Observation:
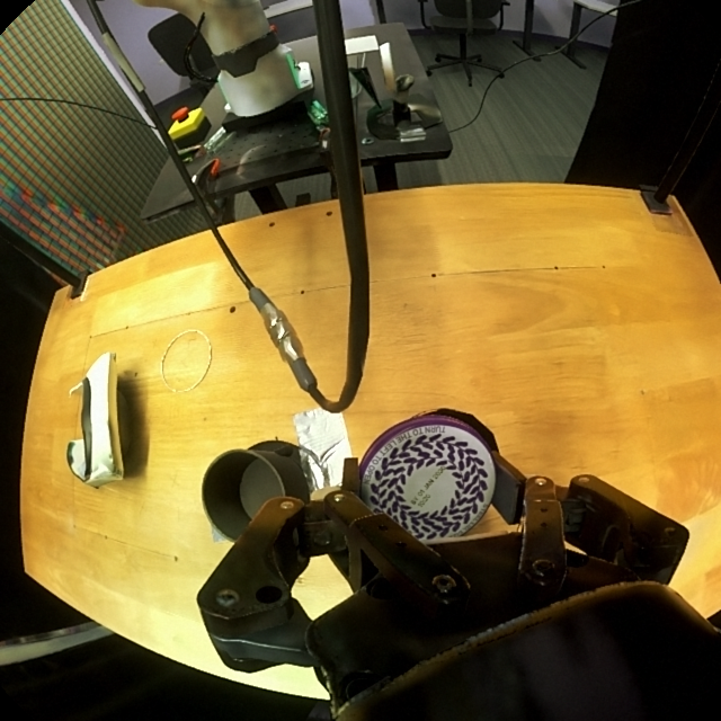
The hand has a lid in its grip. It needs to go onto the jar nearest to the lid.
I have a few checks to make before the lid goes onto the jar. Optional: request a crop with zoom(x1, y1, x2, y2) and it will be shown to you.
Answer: zoom(290, 380, 530, 620)
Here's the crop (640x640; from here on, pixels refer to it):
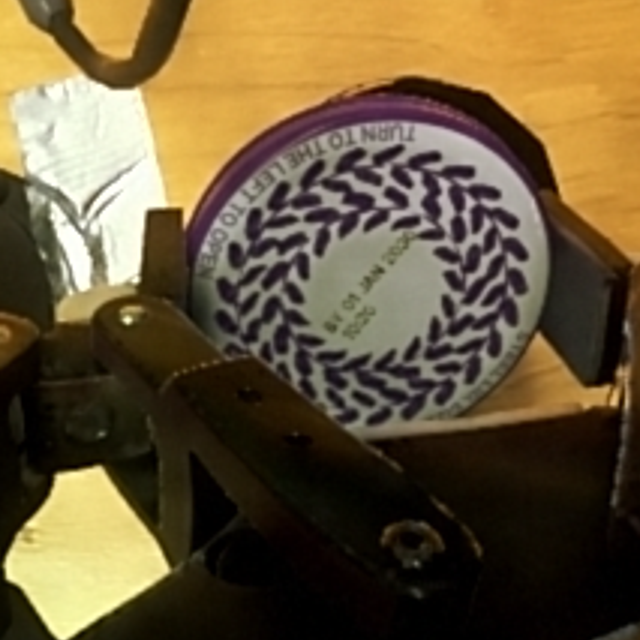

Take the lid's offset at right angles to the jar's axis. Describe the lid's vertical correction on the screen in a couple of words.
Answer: Move it up

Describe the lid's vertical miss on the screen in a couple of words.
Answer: Too far down

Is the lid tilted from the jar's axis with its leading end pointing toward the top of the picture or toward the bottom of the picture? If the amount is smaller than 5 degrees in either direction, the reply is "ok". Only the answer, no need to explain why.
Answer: up

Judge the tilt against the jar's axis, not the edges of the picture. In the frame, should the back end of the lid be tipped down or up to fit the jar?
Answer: up

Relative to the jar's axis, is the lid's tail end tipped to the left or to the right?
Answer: right

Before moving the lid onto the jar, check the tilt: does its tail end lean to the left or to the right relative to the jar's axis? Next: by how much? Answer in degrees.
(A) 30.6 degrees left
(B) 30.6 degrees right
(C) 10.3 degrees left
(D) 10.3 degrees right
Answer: D
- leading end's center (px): (365, 274)
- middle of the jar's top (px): (417, 226)
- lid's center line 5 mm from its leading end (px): (371, 286)
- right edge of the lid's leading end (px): (540, 249)
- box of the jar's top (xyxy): [265, 77, 567, 377]
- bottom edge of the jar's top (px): (420, 377)
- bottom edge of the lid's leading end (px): (352, 427)
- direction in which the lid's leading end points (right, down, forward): [-0.02, -0.08, 1.00]

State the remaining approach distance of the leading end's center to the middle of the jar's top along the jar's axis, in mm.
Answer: Can't tell exactly when looking along the axis: probably 8 to 27 mm. A look from the side would help.
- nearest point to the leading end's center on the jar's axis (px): (424, 224)
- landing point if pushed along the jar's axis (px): (364, 271)
